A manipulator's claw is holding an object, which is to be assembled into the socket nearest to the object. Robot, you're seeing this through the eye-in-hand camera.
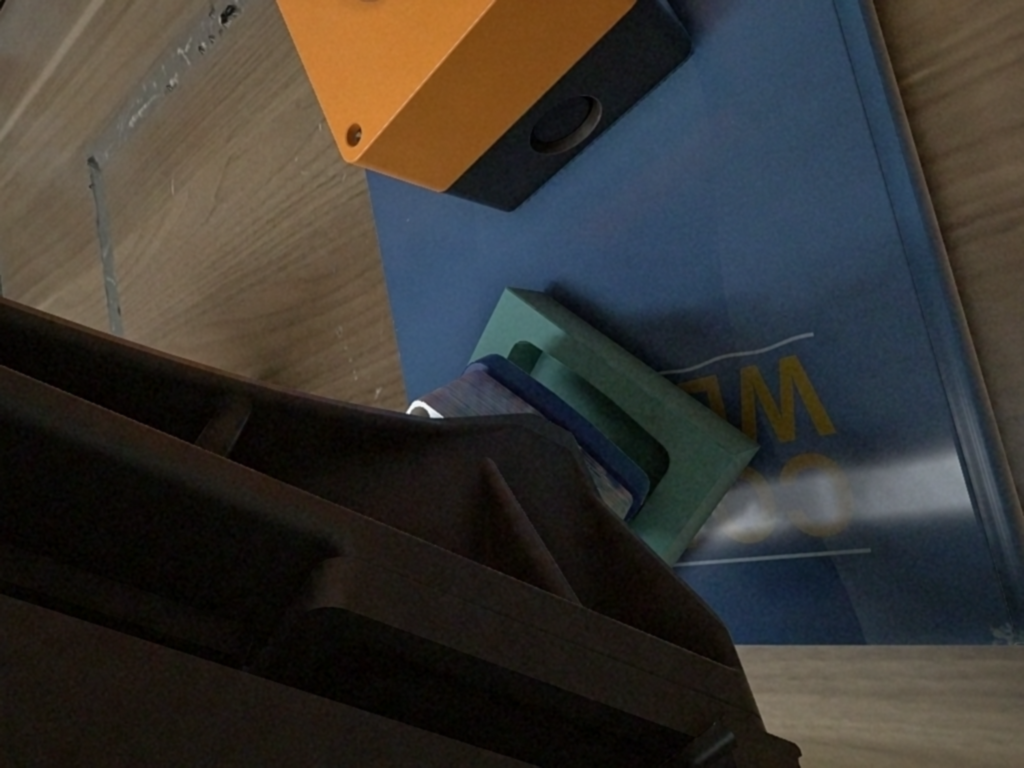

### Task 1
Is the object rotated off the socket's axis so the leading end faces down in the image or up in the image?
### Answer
Up

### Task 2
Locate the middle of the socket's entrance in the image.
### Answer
x=566, y=434

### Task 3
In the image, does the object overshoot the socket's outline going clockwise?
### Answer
Yes.

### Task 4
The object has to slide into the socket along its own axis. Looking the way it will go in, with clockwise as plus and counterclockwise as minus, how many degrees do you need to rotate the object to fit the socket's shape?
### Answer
-8°

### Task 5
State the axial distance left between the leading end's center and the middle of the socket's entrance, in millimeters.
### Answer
10 mm

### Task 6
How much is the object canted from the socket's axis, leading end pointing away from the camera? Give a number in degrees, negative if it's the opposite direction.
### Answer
+11

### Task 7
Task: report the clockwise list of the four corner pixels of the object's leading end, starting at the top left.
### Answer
x=497, y=342, x=660, y=476, x=595, y=547, x=445, y=419

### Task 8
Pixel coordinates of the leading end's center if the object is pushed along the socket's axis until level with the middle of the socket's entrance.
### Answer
x=567, y=442

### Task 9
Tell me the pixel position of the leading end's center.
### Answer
x=546, y=446

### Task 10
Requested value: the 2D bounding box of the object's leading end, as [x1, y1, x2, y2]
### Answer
[445, 342, 660, 547]

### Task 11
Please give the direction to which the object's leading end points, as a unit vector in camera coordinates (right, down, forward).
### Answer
[0.38, -0.24, 0.89]

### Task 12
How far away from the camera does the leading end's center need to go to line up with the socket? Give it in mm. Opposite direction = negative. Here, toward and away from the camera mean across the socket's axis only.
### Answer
0

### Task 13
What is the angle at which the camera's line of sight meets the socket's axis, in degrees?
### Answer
33°
